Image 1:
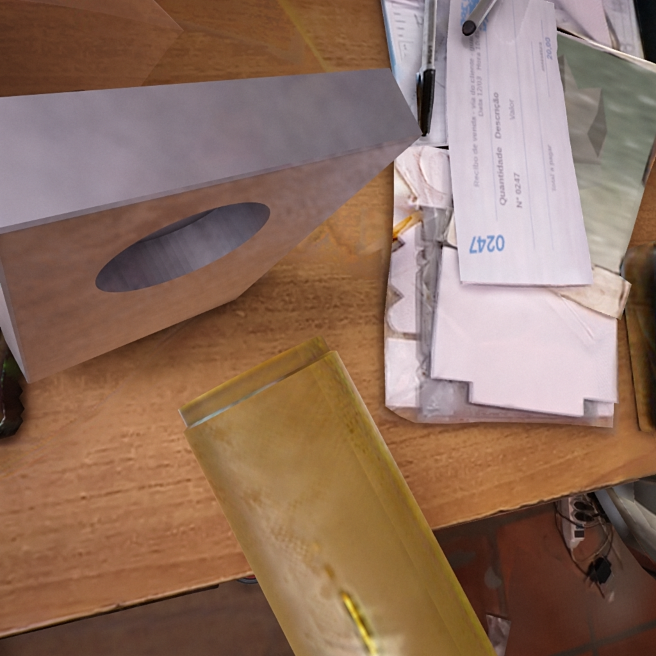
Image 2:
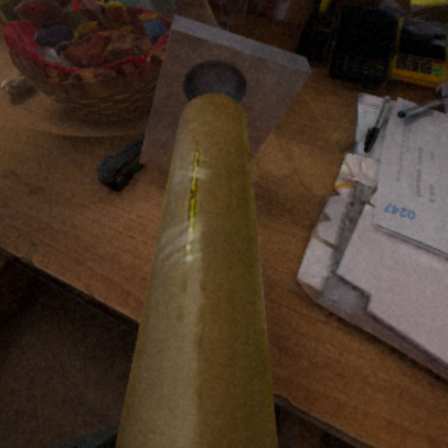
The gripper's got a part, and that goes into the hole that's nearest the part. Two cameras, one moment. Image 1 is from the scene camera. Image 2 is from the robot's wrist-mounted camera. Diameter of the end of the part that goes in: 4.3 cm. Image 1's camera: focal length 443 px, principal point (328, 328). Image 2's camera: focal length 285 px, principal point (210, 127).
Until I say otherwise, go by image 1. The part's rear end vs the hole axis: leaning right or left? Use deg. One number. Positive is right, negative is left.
0
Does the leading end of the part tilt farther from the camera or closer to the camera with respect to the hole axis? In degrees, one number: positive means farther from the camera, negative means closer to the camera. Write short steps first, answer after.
Leading end at (252, 371)
50 mm back along its center line: (344, 548)
If it were straight, that would be at (341, 543)
The difference has a component of 5.9 px closer to the camera
At about 1.81 px/mm, that's 5.9 / 1.81 = 3.3 mm
Its rear end leans asin(3.3 / 50) = 4° that way, so its leading end points farther from the camera
So: 4
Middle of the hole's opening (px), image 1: (188, 250)
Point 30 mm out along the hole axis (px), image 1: (242, 354)
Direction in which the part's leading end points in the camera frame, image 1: [-0.47, -0.88, 0.05]
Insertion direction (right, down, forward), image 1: [-0.46, -0.89, -0.02]
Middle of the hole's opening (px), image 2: (214, 88)
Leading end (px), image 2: (213, 119)
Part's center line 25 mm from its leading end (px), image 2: (212, 146)
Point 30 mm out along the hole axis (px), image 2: (213, 114)
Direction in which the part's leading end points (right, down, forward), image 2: [0.04, -0.65, 0.76]
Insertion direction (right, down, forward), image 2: [0.03, -0.70, 0.72]
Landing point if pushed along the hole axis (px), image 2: (214, 87)
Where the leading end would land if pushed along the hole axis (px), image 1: (189, 249)
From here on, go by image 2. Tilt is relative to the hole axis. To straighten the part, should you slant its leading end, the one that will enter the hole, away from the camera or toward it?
toward
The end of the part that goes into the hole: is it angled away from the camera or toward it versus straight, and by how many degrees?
Away from the camera, 4°
